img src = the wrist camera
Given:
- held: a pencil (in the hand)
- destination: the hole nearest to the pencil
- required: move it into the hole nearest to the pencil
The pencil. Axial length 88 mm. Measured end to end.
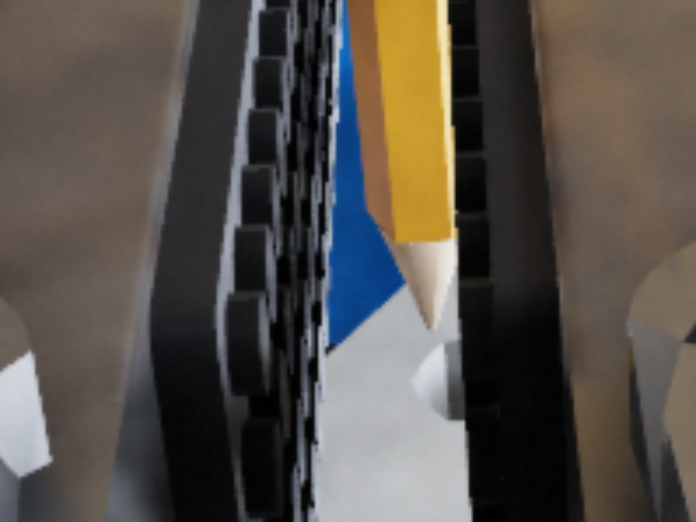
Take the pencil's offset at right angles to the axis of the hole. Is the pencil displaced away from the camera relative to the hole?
Yes

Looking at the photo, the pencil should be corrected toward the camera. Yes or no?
Yes

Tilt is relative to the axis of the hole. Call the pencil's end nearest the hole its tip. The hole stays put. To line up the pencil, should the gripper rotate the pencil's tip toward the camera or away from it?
Rotate the tip 9° toward the camera.

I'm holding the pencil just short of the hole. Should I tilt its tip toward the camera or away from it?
Toward the camera.

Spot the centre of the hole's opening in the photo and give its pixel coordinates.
(482, 378)

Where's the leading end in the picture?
(431, 328)

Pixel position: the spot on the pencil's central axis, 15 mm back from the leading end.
(420, 176)

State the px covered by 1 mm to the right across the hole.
14.0

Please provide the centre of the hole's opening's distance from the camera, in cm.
16.7 cm

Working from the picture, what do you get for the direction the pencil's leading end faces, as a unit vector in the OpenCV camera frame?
[0.02, 0.69, 0.72]

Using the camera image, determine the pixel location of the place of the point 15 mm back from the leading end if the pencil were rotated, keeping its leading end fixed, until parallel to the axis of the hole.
(417, 155)

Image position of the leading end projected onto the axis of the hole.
(481, 355)

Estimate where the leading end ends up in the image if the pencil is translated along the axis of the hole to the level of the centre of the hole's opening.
(433, 351)

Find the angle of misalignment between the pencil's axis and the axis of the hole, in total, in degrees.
9
